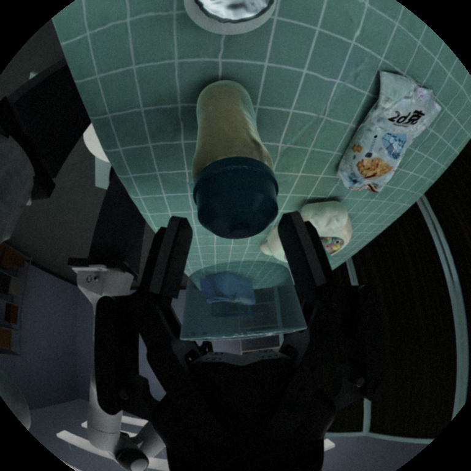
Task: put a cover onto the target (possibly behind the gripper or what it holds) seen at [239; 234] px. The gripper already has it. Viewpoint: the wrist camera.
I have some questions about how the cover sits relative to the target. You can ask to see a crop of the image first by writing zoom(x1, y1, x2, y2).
zoom(130, 210, 290, 370)
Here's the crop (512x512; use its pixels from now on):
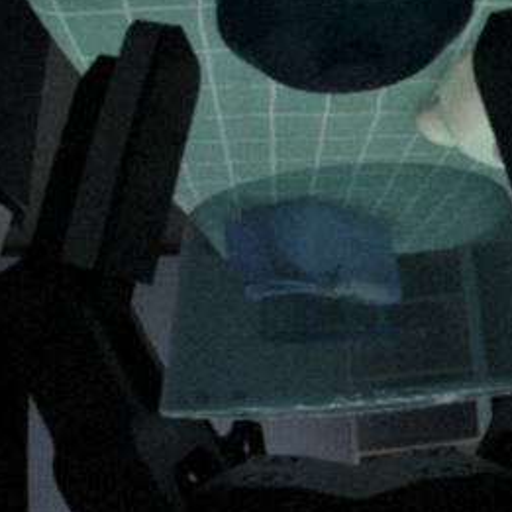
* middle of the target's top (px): [351, 77]
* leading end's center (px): [348, 229]
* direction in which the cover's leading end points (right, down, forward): [-0.07, -0.85, 0.52]
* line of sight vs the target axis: 63°
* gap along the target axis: 23.4 mm
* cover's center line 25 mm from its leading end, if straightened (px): [363, 400]
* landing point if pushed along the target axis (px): [336, 86]

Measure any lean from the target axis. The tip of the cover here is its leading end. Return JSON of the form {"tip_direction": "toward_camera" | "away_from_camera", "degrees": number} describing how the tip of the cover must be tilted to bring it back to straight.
{"tip_direction": "toward_camera", "degrees": 4}

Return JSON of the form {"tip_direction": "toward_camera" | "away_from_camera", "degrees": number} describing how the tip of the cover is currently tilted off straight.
{"tip_direction": "away_from_camera", "degrees": 4}

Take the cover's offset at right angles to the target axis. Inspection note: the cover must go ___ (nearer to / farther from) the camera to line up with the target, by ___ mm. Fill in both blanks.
Nearer to, 2.5 mm

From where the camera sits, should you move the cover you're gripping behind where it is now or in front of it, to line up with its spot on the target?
In front

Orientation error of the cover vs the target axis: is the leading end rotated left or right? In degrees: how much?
0°
